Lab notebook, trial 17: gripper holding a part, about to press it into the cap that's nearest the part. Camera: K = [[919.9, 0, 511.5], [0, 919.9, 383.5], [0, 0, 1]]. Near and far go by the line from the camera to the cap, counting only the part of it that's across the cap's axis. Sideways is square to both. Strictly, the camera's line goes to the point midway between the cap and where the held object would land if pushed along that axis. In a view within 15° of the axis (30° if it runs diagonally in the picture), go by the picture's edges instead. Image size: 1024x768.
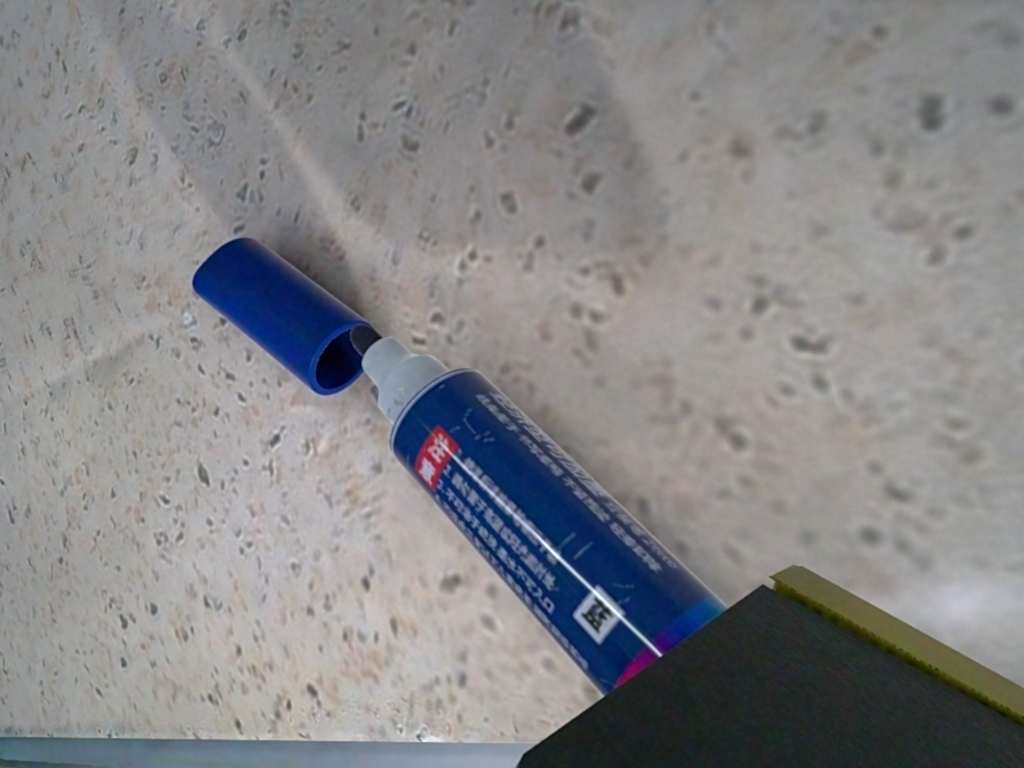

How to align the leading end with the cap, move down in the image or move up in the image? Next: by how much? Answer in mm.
Down, 5.3 mm

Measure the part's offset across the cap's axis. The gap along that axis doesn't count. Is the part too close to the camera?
Yes.

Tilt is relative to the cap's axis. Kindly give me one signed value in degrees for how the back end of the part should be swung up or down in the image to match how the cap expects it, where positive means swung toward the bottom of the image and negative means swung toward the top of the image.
-7°

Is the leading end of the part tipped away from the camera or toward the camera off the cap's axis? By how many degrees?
Away, 4°

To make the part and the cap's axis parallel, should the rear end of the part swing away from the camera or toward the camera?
Away
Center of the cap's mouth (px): [343, 359]
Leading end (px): [354, 328]
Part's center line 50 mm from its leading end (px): [550, 531]
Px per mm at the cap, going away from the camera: 3.3
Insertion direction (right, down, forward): [-0.73, -0.53, 0.43]
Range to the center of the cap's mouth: 16.5 cm
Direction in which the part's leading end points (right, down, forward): [-0.63, -0.60, 0.50]
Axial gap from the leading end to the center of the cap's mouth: 3.8 mm
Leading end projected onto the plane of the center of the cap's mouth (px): [340, 317]
